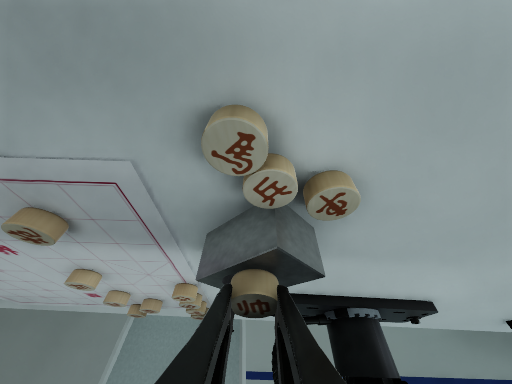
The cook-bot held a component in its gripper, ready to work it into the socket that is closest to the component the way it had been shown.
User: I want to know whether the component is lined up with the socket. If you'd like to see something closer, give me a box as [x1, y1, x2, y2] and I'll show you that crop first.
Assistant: [210, 220, 330, 340]
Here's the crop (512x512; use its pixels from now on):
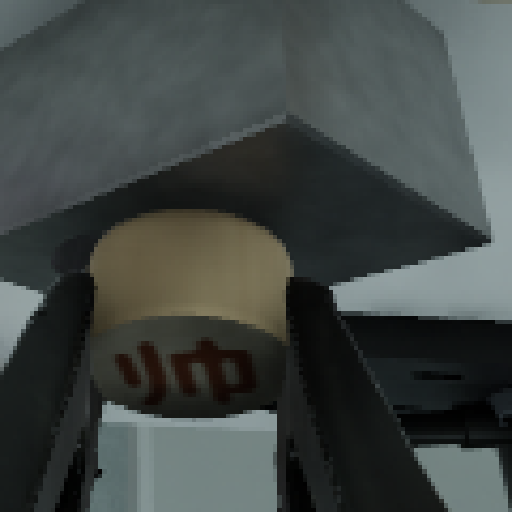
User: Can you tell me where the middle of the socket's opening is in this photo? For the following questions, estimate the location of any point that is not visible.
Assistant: (156,267)
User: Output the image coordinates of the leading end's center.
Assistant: (190,263)
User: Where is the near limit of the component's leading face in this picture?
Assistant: (194,203)
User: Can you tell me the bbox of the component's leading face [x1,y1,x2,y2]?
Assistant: [90, 204, 291, 314]
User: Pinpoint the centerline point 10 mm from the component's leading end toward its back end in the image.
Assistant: (188,349)
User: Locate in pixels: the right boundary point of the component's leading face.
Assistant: (291,267)
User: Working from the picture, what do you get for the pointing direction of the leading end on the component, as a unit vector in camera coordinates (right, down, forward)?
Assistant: [0.02, -0.56, 0.83]
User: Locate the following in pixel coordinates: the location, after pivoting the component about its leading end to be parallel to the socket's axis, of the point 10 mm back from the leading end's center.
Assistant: (188,355)
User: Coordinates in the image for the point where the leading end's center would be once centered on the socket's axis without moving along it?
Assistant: (154,298)
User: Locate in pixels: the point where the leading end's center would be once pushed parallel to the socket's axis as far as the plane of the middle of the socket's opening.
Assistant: (191,229)
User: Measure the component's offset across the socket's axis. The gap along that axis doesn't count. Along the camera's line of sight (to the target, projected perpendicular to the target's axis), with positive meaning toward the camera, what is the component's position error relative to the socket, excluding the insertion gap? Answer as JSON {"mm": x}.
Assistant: {"mm": 13.7}
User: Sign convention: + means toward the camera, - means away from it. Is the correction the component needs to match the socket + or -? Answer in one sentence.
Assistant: The correction is -.
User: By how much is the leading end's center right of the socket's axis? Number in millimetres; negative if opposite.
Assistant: 4.5
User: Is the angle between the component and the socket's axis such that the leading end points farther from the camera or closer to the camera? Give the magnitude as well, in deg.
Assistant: Farther, 10.3°
